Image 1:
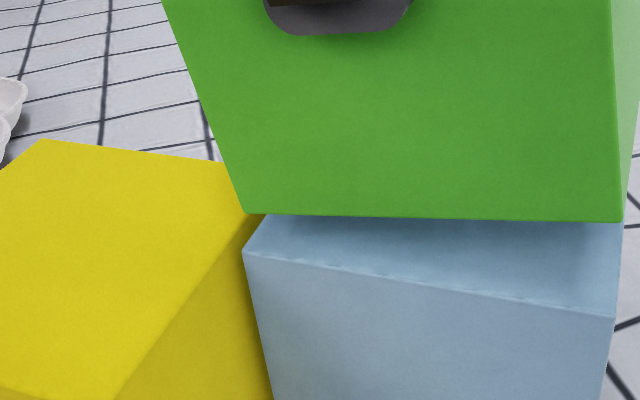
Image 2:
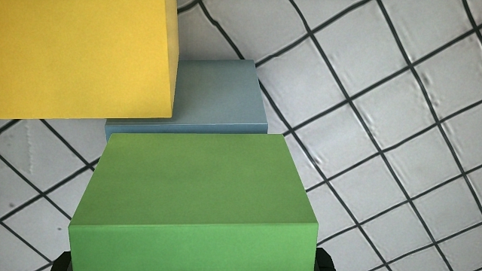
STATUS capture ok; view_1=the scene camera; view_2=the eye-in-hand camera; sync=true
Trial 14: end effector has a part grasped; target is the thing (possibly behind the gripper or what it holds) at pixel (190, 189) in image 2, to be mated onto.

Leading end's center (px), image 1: (458, 120)
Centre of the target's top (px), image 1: (453, 174)
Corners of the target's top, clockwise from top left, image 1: (353, 86), (635, 111), (618, 319), (237, 249)
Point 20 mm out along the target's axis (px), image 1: (454, 92)
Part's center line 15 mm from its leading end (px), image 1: (446, 55)
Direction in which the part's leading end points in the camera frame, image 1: [0.26, 0.82, 0.51]
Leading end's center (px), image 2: (198, 205)
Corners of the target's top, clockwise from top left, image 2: (103, 125), (269, 123), (262, 243), (121, 247)
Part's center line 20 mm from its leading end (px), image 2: (197, 230)
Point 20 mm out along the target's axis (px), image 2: (188, 219)
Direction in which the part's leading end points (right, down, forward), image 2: [-0.07, -0.38, 0.92]
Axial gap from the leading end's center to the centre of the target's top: 11 mm
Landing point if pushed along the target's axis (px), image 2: (198, 189)
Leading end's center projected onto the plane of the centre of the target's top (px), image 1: (457, 165)
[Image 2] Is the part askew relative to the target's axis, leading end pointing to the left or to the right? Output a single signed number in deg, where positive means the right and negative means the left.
+0.3
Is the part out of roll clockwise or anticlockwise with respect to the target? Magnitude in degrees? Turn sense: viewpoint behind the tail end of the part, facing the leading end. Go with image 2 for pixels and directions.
1.4° clockwise
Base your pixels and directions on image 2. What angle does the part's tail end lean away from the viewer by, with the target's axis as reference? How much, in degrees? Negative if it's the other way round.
-10.0
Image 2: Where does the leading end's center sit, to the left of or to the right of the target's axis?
Right
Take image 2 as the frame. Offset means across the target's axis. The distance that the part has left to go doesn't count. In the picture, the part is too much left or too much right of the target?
Too much right
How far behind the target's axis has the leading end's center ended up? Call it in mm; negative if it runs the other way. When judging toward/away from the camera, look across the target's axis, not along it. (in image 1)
+4
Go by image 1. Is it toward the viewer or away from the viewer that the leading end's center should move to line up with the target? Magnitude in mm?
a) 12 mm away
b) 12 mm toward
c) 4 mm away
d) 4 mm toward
d
